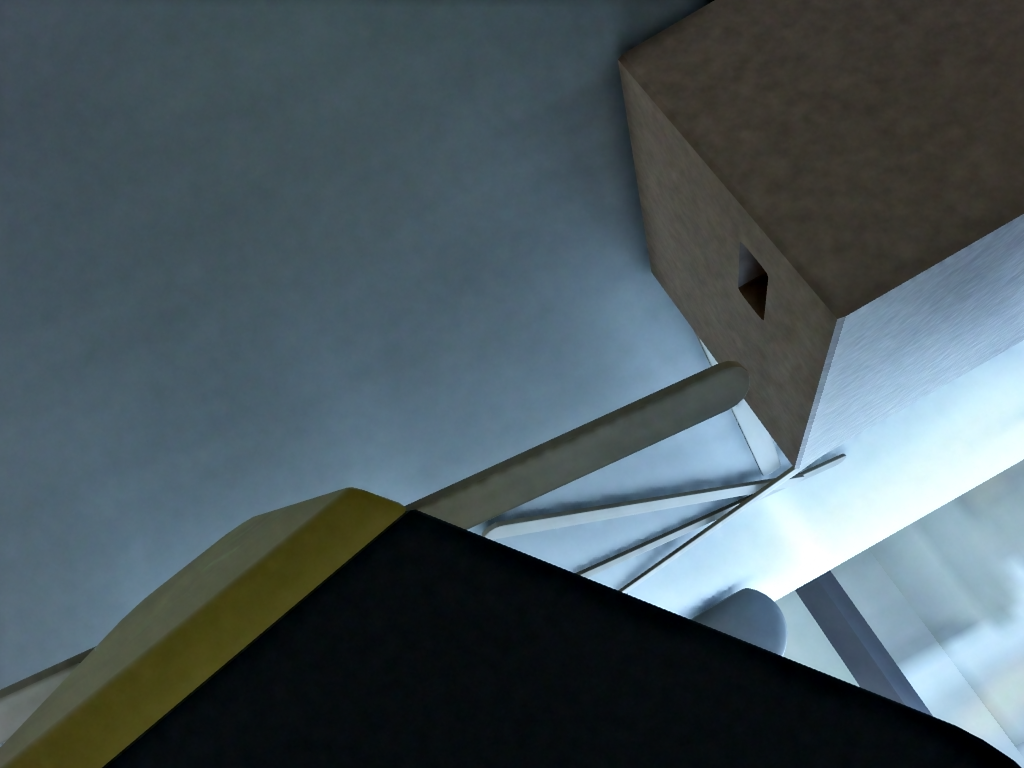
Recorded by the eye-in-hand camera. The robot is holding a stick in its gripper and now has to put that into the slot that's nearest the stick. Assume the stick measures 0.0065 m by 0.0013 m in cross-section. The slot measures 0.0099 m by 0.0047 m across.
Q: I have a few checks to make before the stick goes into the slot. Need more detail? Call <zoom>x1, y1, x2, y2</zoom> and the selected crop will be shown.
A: <zoom>480, 210, 830, 560</zoom>
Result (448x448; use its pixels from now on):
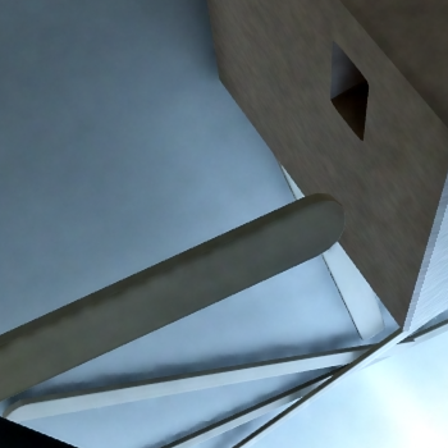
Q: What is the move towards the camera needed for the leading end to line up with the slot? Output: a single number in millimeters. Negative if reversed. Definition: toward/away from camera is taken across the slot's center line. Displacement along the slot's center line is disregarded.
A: 8.2
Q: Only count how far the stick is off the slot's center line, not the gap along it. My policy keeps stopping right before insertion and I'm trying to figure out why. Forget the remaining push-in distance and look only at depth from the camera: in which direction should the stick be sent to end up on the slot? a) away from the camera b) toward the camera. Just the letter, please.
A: b
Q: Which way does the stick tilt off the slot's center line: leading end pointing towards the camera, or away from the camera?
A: Away
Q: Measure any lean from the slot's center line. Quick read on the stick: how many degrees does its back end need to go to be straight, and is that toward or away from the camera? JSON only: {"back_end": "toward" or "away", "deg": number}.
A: {"back_end": "away", "deg": 4.9}
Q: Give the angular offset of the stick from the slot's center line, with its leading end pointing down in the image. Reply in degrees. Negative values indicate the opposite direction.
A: 5.5
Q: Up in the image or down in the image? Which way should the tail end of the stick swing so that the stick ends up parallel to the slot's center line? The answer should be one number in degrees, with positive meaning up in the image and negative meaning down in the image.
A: -5.5
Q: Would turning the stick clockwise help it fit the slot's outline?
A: Yes.
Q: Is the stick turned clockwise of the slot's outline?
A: No.
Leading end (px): (342, 212)
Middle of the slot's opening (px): (348, 93)
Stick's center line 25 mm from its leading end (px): (77, 333)
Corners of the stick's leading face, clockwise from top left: (336, 184), (344, 193), (349, 239), (341, 230)
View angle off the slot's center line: 72.8 degrees
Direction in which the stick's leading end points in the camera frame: [0.91, -0.41, 0.06]
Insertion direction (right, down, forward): [0.87, -0.50, -0.02]
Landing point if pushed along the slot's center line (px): (375, 193)
